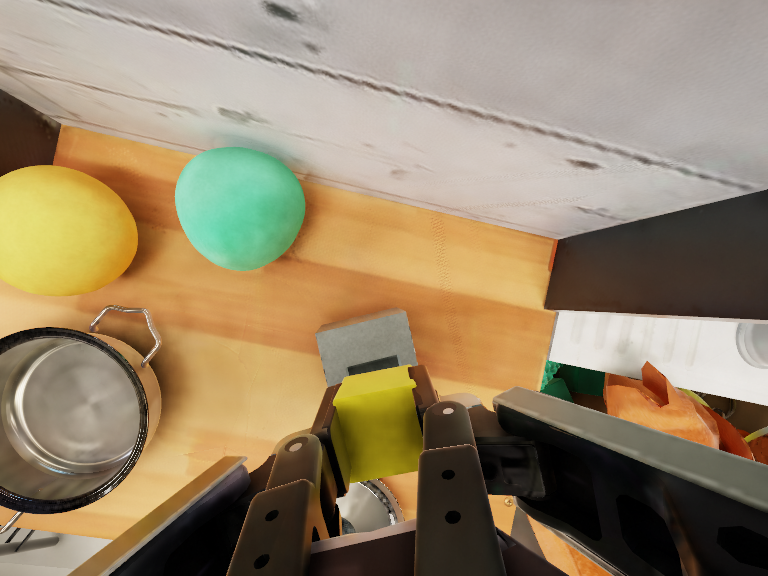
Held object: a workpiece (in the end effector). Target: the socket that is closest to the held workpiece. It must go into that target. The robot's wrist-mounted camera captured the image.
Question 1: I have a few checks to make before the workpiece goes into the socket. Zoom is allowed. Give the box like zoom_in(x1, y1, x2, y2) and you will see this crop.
zoom_in(290, 290, 460, 460)
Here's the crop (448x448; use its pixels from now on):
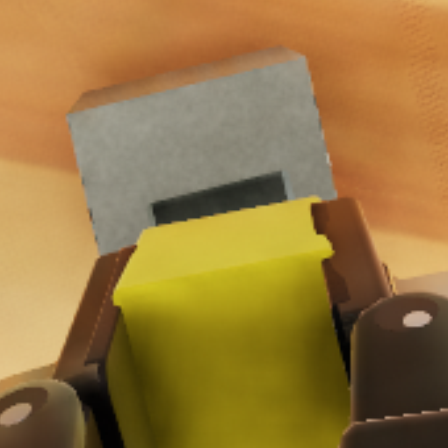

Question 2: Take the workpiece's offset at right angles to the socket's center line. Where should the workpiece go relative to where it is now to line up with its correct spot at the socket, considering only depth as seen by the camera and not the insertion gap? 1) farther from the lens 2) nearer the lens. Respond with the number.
1

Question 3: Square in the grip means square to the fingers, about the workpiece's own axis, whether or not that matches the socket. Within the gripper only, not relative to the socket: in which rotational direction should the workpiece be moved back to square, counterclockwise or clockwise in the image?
Counterclockwise

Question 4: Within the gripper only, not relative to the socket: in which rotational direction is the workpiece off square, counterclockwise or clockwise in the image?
Clockwise

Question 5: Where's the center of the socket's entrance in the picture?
(233, 257)

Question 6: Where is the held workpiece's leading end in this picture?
(248, 299)

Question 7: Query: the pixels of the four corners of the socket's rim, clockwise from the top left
(145, 204), (287, 168), (319, 308), (178, 346)

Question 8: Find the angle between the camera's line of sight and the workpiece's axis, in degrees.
20.1

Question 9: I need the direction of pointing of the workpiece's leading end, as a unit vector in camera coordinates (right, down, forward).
[0.02, -0.02, 1.00]

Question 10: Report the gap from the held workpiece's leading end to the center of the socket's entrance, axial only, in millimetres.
43.8

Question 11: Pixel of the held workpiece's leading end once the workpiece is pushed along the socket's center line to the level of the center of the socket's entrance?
(228, 227)
